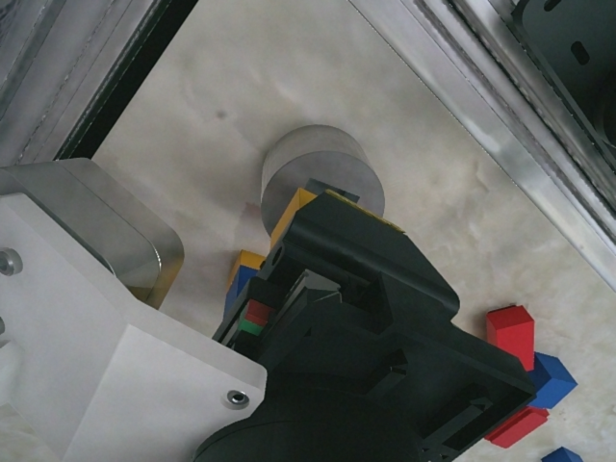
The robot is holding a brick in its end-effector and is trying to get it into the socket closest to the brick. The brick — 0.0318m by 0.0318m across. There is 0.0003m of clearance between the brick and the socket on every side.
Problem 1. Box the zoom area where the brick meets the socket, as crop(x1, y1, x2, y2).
crop(210, 130, 370, 290)
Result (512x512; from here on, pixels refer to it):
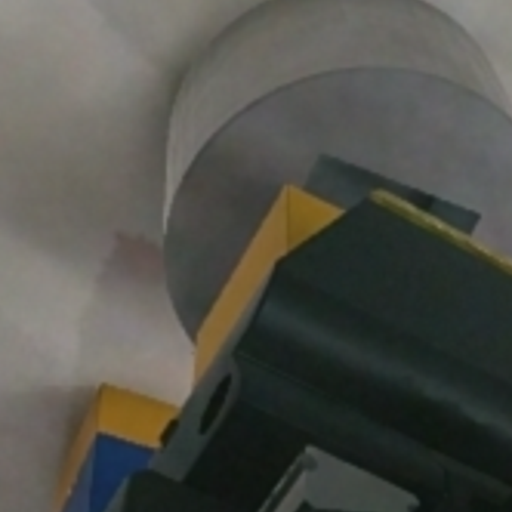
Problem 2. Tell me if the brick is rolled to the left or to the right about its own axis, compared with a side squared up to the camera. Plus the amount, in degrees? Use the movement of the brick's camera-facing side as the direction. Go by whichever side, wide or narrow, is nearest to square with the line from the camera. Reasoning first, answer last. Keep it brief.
Across its leading end, its midline runs from [240, 261] to [409, 340]
Square to the camera, that would run from [229, 306] to [423, 296]
So it's rolled about 32° to the right
Answer: right, 32 degrees
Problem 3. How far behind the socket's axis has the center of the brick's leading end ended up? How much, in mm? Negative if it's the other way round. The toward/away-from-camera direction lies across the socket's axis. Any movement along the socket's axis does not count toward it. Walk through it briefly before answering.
Leading end at [326, 301], socket at [364, 258]
Gap along the axis ≈ 25.4 mm
Pushed straight in, it lands at [314, 230]
Its miss has a component of 37.2 px toward the viewer
Scale that way ≈ 4.84 px/mm
Offset = 37.2 / 4.84 = 7.7 mm
Answer: -7.7
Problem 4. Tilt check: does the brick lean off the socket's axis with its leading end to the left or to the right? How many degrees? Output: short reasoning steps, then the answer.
Leading end at [326, 301]
10 mm back along its center line: [328, 334]
If it were straight, that would be at [331, 334]
The difference has a component of 3.7 px to the left
At about 6.36 px/mm, that's 3.7 / 6.36 = 0.6 mm
Its rear end leans asin(0.6 / 10) = 3° that way, so its leading end points to the right
Answer: right, 3 degrees
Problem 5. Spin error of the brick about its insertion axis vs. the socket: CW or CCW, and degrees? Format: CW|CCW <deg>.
CW 4
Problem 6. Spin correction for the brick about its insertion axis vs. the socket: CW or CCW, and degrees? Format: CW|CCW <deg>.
CCW 4
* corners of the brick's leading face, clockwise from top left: [286, 182], [460, 267], [362, 408], [196, 335]
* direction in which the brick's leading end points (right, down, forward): [-0.02, -0.53, 0.85]
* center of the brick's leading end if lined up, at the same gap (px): [380, 331]
